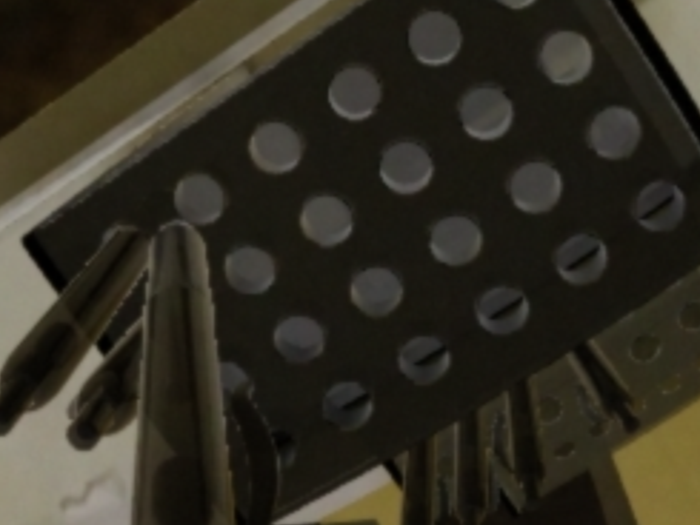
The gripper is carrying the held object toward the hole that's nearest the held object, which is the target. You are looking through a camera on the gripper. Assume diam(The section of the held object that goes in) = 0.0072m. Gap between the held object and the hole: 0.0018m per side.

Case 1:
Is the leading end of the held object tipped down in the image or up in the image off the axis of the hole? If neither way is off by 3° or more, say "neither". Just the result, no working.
neither

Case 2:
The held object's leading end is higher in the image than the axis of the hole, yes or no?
No

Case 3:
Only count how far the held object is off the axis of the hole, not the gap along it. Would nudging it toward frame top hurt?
No

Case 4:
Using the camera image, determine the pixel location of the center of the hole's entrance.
[198, 199]

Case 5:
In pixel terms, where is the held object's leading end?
[176, 228]

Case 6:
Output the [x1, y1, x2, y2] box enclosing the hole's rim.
[173, 175, 223, 224]

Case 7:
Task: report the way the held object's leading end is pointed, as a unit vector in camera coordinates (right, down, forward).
[0.01, -0.14, 0.99]

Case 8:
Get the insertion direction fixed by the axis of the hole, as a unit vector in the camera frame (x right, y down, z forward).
[0.22, -0.13, 0.97]

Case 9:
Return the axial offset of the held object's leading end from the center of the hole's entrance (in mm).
16 mm

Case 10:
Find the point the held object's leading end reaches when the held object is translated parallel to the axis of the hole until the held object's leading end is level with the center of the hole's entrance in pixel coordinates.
[191, 210]

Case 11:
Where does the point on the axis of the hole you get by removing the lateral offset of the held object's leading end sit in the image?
[184, 216]
